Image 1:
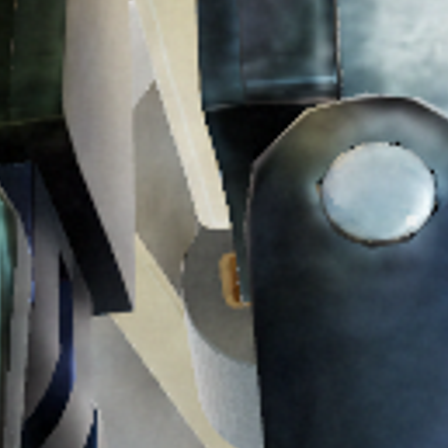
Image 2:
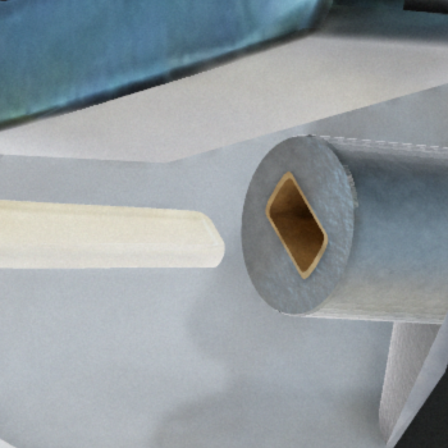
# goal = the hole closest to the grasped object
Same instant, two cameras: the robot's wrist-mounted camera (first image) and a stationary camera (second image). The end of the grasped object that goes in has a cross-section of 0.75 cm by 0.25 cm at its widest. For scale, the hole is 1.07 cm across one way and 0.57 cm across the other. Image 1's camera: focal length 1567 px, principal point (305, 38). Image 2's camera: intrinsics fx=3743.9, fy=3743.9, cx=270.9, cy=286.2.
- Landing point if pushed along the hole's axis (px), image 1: (240, 284)
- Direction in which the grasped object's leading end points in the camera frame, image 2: [0.76, 0.03, 0.65]
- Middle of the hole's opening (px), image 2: (296, 225)
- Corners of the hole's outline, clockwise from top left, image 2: (289, 174), (327, 240), (303, 275), (265, 209)
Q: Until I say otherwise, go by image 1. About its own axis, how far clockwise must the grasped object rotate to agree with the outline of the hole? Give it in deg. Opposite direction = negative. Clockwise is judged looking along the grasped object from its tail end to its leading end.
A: 0
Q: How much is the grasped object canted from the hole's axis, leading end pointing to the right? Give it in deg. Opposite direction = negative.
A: 2
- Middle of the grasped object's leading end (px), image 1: (233, 218)
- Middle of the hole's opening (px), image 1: (277, 276)
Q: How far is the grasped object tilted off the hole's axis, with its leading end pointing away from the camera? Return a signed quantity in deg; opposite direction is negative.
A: 0
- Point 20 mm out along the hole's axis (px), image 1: (271, 181)
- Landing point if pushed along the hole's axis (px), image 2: (313, 246)
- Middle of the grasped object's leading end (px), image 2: (214, 239)
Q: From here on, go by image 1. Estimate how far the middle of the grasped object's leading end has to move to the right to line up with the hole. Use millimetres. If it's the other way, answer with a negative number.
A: 4.0
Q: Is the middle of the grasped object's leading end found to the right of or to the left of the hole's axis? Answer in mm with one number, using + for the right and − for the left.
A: -4.0
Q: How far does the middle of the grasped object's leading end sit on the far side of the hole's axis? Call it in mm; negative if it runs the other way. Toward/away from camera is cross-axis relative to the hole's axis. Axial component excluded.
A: -0.5
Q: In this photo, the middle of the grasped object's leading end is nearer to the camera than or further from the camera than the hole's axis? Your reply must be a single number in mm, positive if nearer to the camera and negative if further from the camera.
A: 0.5
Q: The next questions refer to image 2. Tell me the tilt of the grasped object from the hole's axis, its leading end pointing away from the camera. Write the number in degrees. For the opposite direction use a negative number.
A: 2
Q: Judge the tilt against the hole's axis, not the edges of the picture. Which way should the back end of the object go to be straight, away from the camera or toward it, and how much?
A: Away from the camera, 2 degrees.
